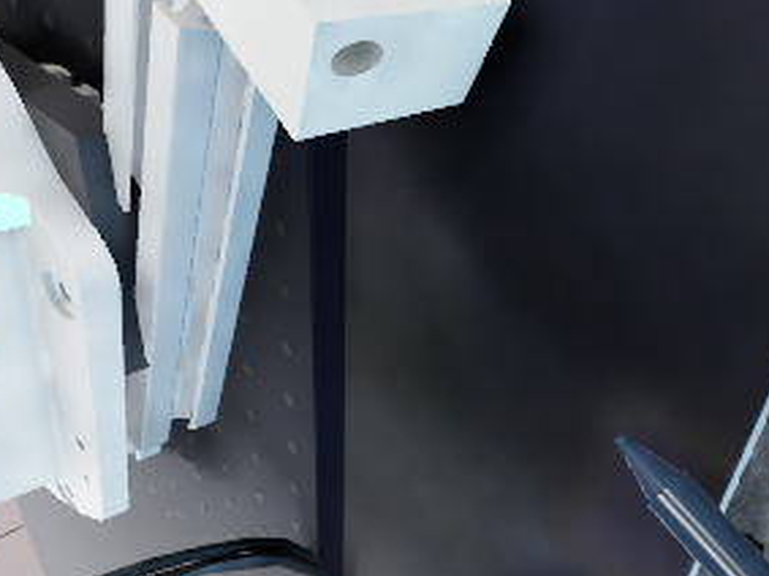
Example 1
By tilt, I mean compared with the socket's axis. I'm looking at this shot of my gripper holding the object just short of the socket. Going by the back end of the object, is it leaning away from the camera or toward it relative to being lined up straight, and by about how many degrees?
Toward the camera, 18°
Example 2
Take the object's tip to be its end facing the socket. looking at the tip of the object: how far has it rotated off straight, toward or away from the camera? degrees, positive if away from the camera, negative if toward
+18°
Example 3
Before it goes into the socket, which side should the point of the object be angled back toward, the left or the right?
It should be angled back toward the right.
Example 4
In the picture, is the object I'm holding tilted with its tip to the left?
Yes
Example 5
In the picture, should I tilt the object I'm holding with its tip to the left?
No
